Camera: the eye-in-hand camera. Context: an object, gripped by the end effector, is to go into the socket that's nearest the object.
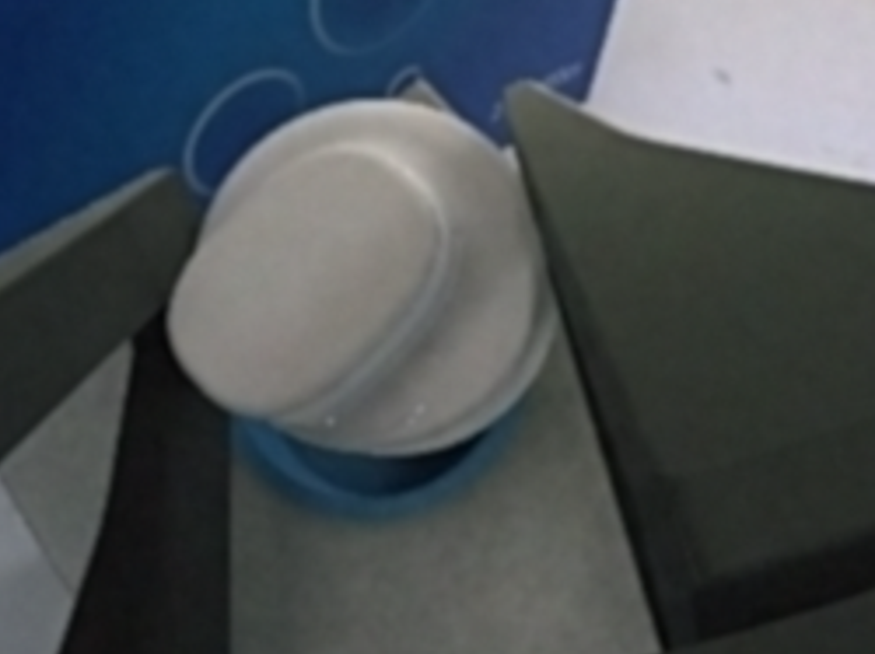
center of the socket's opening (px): (365, 359)
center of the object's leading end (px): (394, 293)
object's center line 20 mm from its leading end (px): (343, 253)
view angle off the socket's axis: 16 degrees
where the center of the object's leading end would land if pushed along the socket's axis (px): (437, 331)
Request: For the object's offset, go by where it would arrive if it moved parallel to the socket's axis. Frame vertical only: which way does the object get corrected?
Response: Toward the bottom
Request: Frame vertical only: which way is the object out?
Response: Toward the top
